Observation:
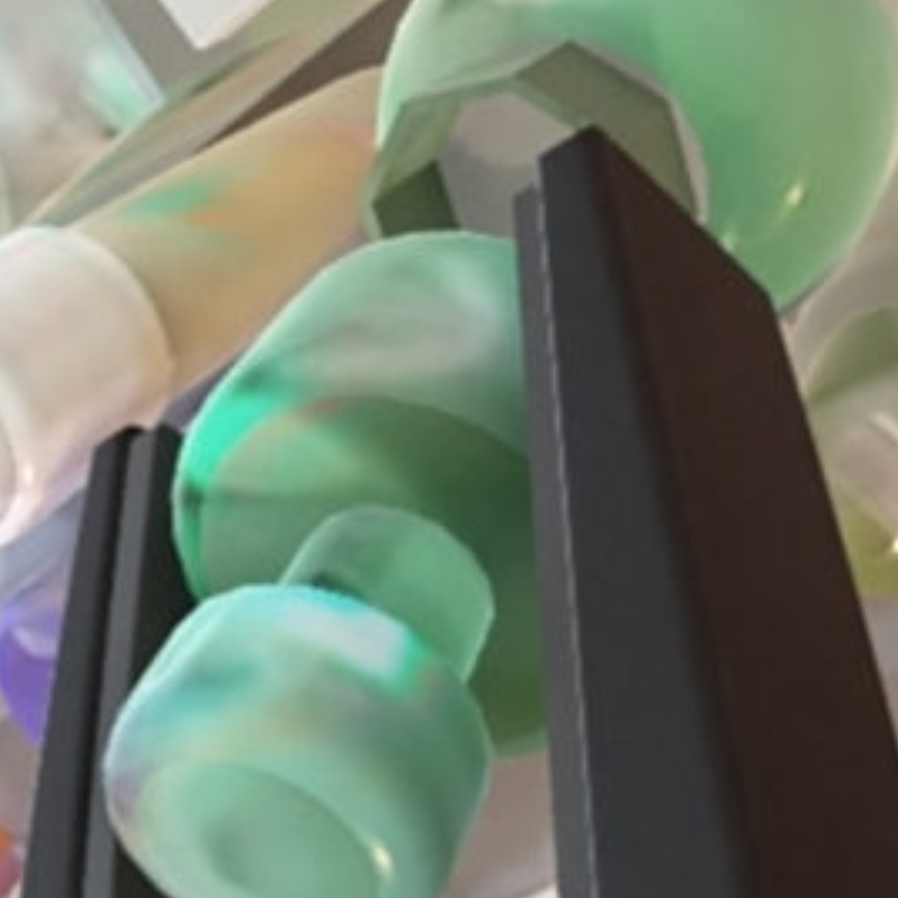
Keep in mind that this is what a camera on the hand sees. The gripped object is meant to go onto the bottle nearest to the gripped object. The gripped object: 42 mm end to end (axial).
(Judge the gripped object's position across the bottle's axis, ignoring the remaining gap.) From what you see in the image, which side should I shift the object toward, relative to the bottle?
The left
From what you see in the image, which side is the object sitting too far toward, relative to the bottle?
The right
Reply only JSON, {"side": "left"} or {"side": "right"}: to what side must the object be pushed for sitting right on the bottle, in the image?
{"side": "left"}
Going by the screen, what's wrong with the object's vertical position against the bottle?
It's low
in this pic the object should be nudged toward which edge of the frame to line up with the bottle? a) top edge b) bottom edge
a
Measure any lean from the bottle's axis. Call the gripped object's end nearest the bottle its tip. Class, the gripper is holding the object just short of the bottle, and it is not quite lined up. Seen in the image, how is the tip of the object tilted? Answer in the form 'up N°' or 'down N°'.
up 2.6°
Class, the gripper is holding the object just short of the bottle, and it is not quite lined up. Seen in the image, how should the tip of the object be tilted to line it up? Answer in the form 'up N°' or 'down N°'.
down 2.6°
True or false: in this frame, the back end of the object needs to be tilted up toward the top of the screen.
True
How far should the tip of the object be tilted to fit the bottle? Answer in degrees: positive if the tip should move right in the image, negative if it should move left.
+7.2°
